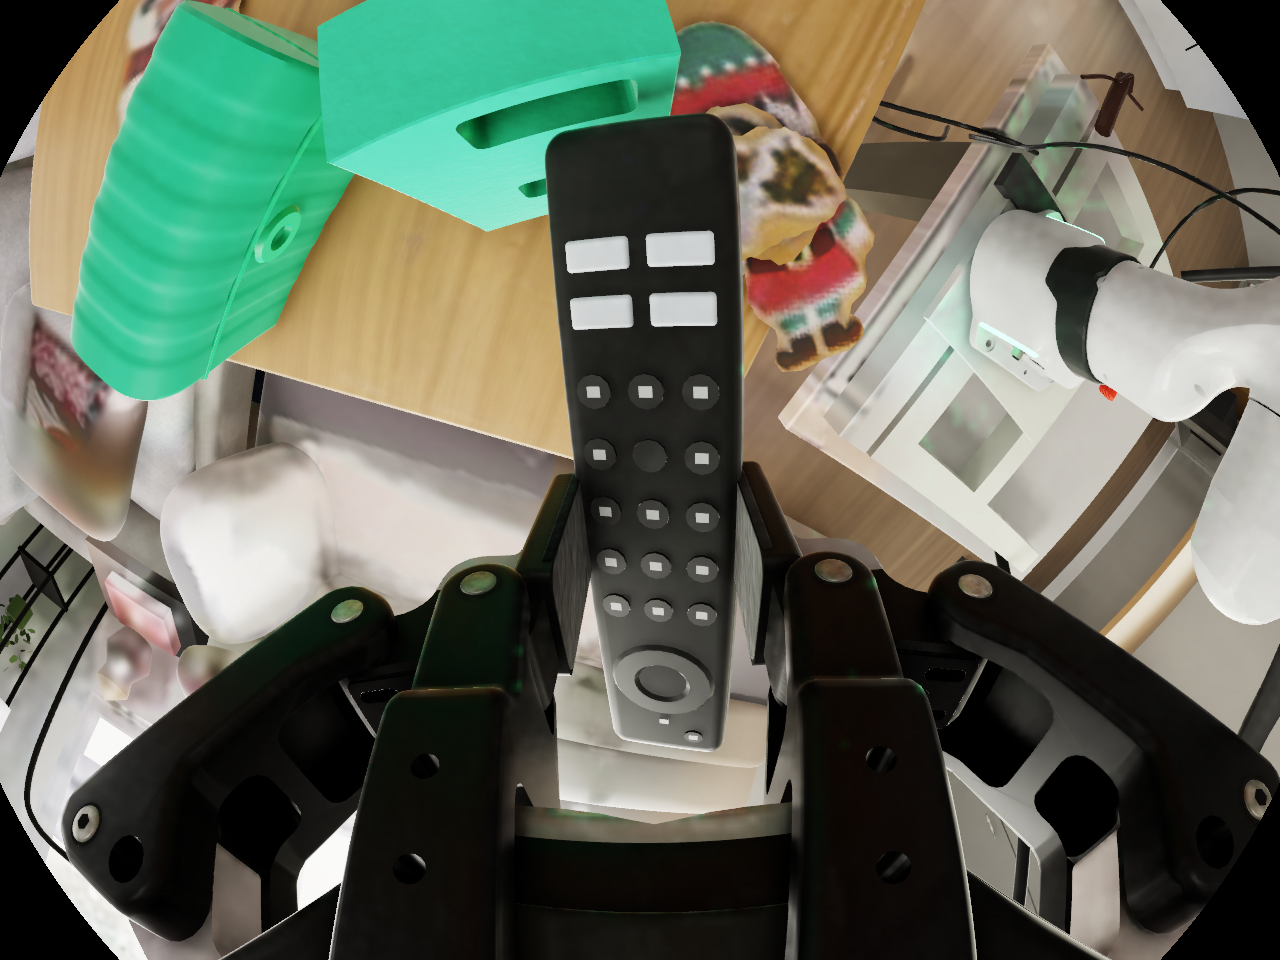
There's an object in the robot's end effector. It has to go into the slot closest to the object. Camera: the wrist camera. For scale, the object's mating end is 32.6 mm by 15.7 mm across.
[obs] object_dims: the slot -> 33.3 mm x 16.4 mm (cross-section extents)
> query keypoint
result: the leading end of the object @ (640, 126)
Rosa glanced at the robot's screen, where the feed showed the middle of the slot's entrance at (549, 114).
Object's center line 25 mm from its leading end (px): (649, 258)
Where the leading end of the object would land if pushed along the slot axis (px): (631, 90)
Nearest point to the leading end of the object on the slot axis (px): (557, 150)
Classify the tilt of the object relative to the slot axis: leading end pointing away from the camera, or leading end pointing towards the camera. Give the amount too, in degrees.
5° towards
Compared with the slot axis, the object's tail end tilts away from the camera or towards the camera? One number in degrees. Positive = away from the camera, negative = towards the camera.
5
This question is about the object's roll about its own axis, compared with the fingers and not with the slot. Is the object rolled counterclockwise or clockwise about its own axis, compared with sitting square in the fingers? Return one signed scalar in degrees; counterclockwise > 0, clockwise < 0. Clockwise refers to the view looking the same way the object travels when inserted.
12
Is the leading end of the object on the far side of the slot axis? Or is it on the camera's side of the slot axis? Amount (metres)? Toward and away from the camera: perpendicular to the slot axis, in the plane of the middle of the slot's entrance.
0.0031 m to the camera's side
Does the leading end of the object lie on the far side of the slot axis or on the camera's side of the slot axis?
Camera's side
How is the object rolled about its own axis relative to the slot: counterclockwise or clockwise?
Counterclockwise
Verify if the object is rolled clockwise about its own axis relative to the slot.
No
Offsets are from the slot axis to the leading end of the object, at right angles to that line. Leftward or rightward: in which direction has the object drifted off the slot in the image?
Rightward
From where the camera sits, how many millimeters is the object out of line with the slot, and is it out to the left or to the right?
15.4 mm, to the right
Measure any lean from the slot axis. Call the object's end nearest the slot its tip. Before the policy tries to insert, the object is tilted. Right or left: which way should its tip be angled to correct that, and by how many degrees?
Left, 8 degrees
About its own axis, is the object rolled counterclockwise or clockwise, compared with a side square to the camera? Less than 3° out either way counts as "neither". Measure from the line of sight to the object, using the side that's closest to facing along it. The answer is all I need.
Counterclockwise
